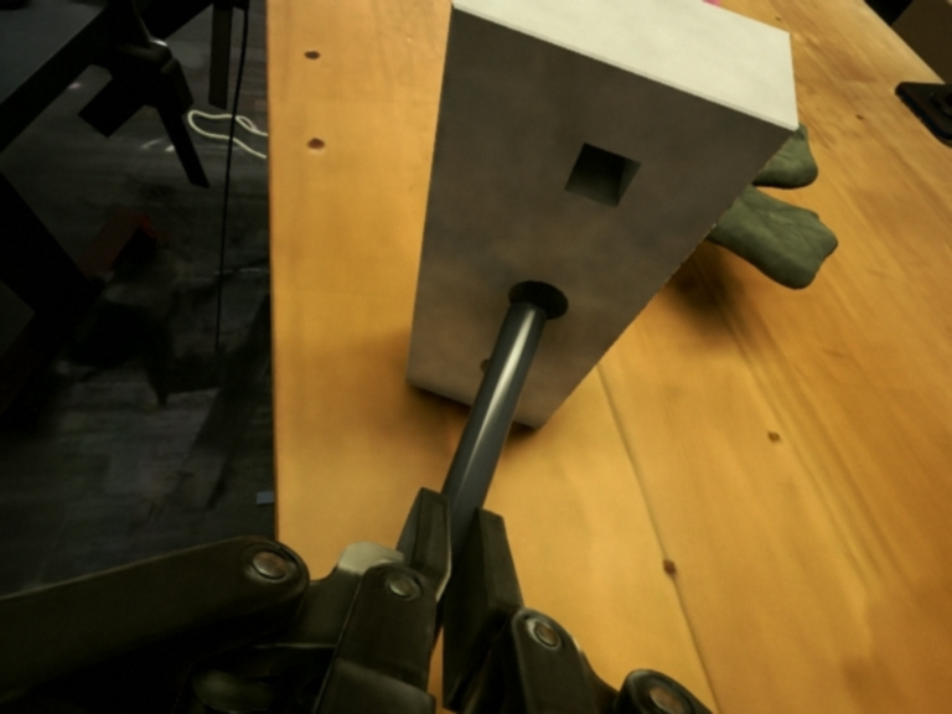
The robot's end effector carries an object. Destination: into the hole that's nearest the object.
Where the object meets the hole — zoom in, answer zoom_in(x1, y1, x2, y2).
zoom_in(450, 260, 650, 460)
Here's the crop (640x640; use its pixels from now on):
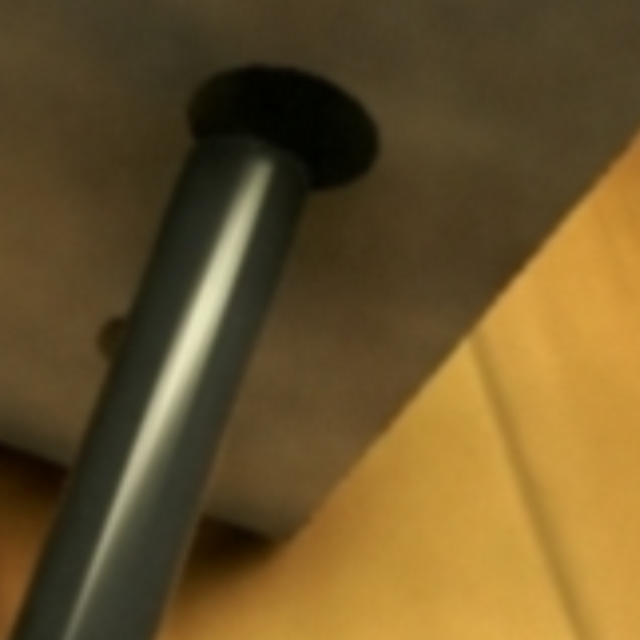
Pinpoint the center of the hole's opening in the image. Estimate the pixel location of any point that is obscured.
[281, 131]
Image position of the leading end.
[255, 155]
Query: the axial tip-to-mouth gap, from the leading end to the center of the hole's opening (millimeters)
2.9 mm
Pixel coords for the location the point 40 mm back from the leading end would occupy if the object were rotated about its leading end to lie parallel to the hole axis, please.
[135, 566]
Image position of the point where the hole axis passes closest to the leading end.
[274, 157]
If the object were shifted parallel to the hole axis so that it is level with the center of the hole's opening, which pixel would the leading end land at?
[262, 130]
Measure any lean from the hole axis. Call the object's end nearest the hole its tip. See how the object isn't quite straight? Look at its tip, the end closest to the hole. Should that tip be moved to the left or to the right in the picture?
Left
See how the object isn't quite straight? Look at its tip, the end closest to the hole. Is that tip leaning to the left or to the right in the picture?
Right
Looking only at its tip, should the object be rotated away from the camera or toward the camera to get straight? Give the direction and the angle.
Away from the camera, 14°
